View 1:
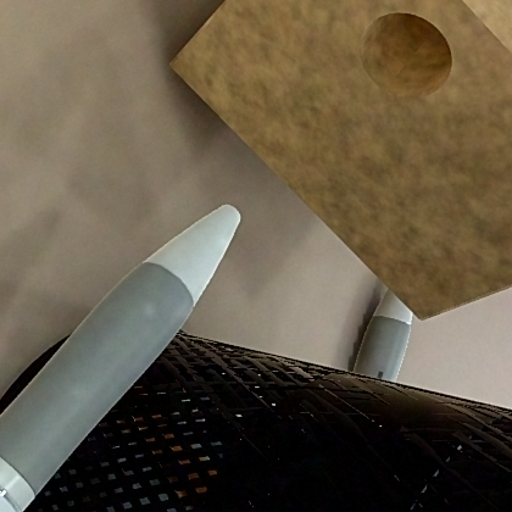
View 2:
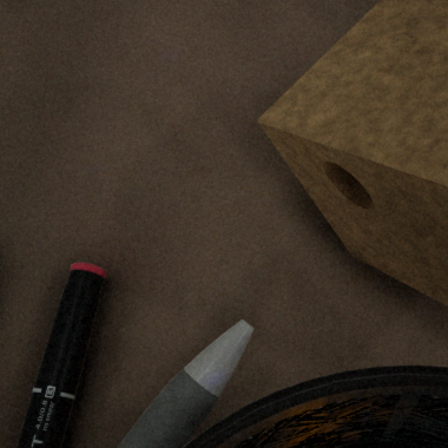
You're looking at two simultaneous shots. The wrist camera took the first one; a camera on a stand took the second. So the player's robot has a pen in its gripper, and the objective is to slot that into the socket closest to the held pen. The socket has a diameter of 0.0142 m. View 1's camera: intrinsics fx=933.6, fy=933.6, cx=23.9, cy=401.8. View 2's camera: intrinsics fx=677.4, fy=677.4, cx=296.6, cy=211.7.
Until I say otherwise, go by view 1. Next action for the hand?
Tilt the pen's tail end 6° toward the viewer, pivoting on its leading end. Shift the pen 5.0 mm to the right and 8.1 mm toward the viewer. Then slide it straight in.

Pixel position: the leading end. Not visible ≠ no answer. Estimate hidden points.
x=231, y=212

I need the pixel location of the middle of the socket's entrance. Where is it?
x=404, y=56

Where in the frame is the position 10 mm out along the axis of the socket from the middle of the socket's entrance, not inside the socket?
x=372, y=96

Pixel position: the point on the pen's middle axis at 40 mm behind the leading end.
x=54, y=412

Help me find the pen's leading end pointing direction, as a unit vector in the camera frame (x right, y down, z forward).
[0.65, -0.72, 0.25]

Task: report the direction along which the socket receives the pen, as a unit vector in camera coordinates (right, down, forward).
[0.61, -0.71, 0.35]

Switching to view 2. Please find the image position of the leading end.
x=248, y=323

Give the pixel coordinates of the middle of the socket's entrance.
x=348, y=185

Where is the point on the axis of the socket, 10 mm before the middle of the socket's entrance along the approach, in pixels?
x=316, y=218

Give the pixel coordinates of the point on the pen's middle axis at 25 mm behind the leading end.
x=171, y=419

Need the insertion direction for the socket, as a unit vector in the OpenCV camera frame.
[0.67, -0.70, 0.23]

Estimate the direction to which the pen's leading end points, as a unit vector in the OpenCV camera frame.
[0.62, -0.76, 0.16]

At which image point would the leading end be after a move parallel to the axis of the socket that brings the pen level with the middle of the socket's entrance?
x=355, y=208

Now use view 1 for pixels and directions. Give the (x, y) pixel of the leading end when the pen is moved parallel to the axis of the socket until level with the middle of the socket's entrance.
x=350, y=70

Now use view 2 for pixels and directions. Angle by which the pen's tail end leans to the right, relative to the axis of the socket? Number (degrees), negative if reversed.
4
